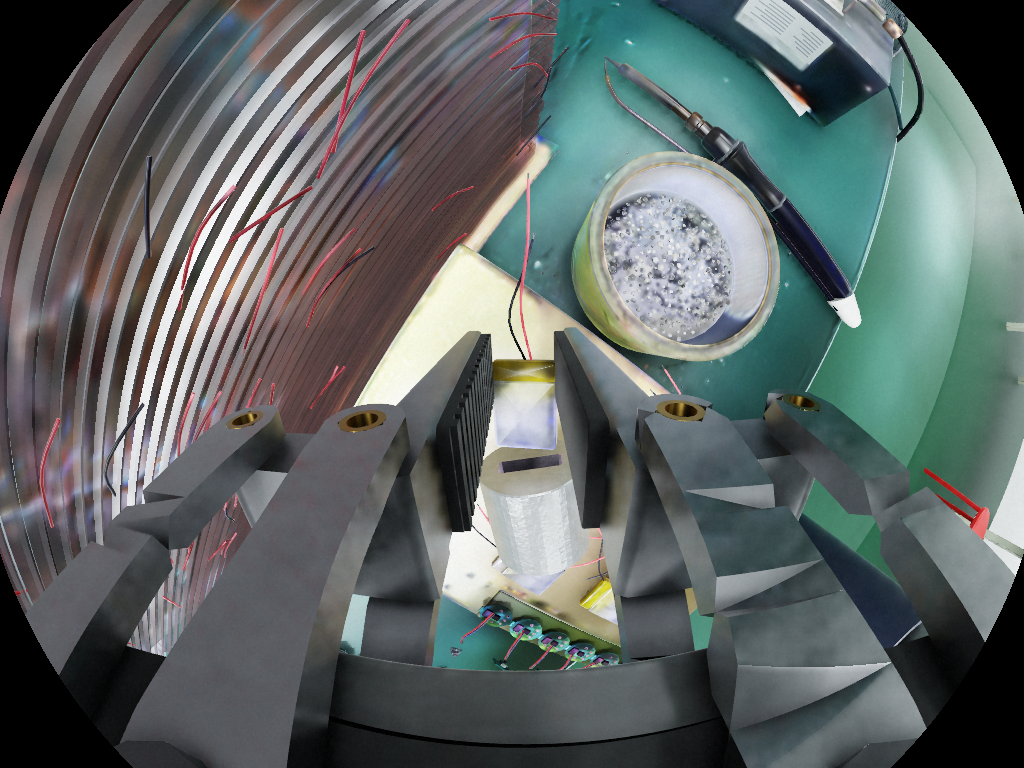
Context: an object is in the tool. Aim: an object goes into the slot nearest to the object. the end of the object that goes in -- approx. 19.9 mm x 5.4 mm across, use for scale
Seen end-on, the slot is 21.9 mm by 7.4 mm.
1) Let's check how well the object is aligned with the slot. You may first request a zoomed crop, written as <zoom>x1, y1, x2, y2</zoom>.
<zoom>350, 160, 710, 520</zoom>
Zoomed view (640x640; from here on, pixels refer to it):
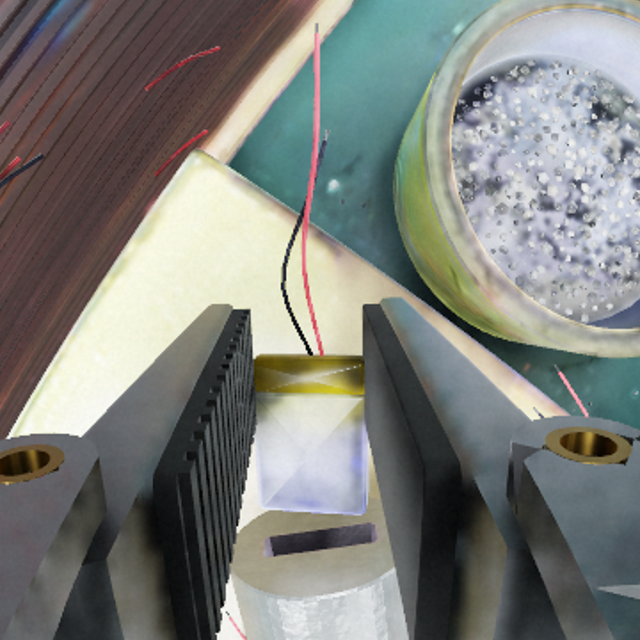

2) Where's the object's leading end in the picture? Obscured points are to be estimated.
(313, 507)

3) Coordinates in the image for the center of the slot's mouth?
(320, 539)

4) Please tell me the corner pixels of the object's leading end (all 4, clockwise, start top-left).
(264, 497), (368, 502), (365, 517), (257, 510)

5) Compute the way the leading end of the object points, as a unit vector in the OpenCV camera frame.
[0.04, 0.94, 0.34]

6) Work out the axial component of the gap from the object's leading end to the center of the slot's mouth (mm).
8.2

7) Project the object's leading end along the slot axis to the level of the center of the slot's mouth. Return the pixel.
(319, 544)

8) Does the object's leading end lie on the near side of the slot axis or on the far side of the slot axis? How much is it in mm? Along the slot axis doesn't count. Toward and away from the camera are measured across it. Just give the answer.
1.5 mm to the near side

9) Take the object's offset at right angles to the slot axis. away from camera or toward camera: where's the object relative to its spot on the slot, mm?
toward camera, 1.5 mm

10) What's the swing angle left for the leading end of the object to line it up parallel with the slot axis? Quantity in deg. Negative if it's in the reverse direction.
-7

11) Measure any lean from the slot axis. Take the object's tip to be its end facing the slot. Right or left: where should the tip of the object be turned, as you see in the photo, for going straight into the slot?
right

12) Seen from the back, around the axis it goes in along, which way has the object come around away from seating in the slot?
Clockwise

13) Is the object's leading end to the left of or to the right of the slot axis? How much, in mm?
0.2 mm left
